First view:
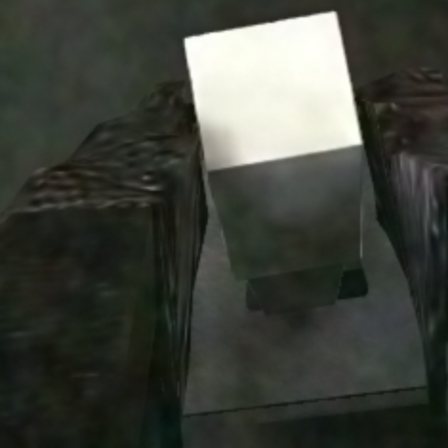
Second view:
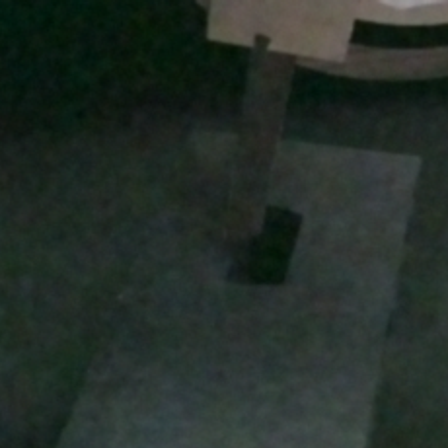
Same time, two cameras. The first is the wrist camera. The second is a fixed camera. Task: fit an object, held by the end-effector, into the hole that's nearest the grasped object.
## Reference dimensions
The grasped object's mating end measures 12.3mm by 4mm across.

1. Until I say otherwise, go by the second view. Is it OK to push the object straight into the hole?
No. Tilt the object's tail end 5.4° left and 16.2° away from the camera, pivoting on its leading end. Turn it 4.8° clockwise, as seen from its tail end. Move the object 2.5 mm right. Then push it straight in.

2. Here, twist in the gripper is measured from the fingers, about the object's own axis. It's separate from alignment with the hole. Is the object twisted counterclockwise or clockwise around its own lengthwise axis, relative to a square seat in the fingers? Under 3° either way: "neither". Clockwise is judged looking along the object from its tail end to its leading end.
Counterclockwise

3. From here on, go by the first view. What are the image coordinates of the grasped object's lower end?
[298, 294]

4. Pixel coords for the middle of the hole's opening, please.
[303, 276]

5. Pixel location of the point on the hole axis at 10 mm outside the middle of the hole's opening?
[280, 268]

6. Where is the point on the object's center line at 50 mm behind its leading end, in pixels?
[280, 154]

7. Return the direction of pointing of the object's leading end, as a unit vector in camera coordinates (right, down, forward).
[0.09, 0.33, 0.94]

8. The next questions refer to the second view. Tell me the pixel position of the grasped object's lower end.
[245, 214]

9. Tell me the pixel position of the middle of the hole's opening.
[266, 244]

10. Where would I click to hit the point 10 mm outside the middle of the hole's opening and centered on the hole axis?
[269, 174]

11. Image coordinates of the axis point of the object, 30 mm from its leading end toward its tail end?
[280, 15]

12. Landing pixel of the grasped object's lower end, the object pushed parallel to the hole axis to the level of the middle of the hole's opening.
[245, 242]

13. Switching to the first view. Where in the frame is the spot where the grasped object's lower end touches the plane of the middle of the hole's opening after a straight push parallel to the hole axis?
[307, 297]
